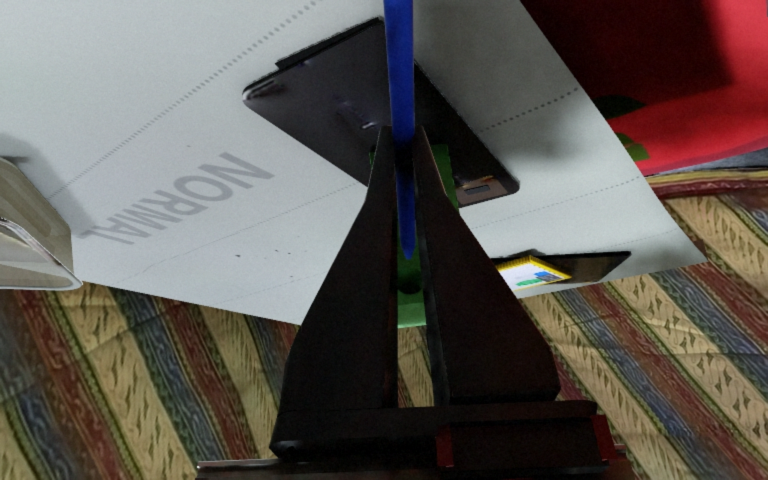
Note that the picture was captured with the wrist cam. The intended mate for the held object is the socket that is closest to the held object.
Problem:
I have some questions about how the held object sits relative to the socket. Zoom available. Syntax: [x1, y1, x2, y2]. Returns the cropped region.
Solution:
[360, 200, 480, 320]
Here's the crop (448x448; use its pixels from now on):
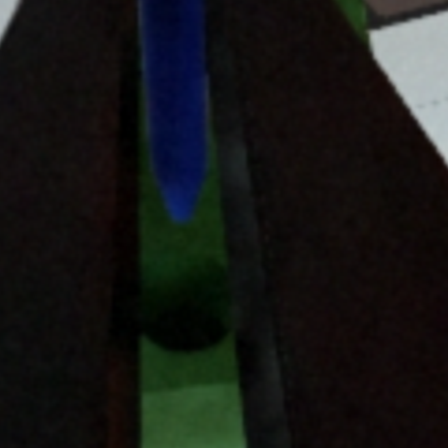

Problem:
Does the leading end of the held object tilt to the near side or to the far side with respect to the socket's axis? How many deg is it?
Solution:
near side, 8°

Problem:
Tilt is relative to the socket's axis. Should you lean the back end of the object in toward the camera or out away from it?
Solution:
toward

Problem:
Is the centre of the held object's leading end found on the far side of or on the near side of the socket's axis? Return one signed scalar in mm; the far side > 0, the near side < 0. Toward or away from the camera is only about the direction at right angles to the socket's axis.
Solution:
8.4

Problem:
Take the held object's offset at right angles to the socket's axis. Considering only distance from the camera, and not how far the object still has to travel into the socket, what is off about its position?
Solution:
It is too far from the camera

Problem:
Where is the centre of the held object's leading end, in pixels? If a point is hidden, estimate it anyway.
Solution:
(181, 217)

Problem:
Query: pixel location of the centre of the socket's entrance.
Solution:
(185, 301)

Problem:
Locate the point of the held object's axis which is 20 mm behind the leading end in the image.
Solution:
(178, 126)

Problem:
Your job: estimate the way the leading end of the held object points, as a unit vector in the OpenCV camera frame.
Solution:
[0.06, 0.49, 0.87]

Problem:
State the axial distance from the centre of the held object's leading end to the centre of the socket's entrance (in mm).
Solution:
3.6 mm

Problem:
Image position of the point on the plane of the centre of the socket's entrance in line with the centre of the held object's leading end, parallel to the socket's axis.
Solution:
(181, 228)

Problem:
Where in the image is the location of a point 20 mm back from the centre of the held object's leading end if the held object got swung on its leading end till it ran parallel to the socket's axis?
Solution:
(182, 150)
